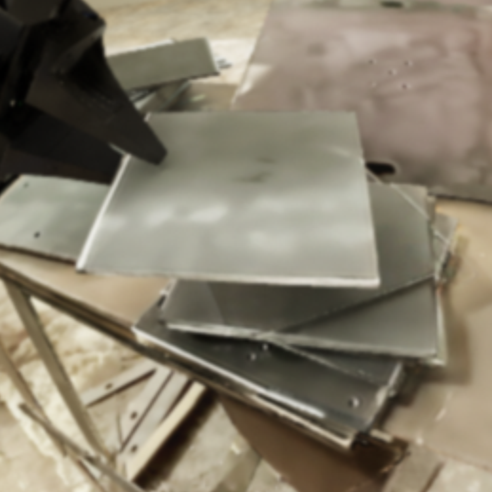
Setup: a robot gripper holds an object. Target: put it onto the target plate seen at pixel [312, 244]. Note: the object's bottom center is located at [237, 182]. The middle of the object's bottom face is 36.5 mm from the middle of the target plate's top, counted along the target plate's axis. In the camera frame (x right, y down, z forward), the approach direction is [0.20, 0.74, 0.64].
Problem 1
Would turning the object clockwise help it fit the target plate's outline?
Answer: Yes.

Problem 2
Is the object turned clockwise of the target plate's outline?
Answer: No.

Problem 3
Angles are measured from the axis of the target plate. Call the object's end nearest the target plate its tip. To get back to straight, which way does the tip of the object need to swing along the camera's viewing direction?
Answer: Toward the camera

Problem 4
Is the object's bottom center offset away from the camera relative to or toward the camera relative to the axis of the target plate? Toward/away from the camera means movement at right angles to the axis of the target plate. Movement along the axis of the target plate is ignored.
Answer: Away

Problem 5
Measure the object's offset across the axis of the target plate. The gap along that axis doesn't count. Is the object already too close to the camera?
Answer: No

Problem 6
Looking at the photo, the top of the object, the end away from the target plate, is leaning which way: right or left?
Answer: right

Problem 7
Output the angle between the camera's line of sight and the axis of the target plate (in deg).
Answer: 50.3

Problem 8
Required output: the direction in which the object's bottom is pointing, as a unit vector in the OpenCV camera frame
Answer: [0.16, 0.67, 0.73]

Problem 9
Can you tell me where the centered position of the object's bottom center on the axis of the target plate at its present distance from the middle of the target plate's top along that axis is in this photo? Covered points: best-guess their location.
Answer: [310, 184]

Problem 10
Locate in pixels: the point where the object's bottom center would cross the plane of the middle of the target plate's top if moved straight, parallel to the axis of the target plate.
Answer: [245, 241]

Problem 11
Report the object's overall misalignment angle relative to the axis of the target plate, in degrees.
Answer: 7.1
